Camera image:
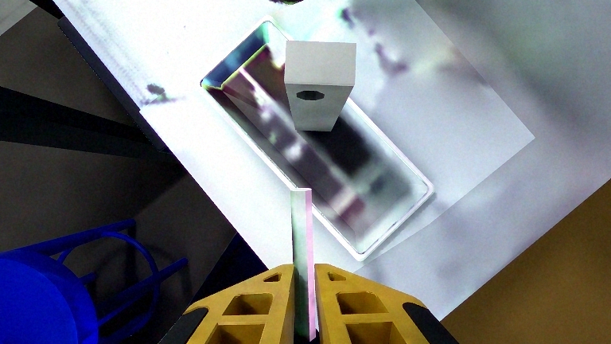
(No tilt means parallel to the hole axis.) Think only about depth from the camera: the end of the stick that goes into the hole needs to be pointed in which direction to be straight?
Away from the camera
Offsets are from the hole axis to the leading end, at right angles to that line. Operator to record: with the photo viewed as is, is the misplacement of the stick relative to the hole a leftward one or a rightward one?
Leftward
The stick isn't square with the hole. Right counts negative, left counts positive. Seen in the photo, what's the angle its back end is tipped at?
-4°
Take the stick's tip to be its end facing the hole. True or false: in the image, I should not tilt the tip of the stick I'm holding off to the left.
True
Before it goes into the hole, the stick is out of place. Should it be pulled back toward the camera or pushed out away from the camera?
Pushed out
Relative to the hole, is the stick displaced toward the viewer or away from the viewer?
Toward the viewer
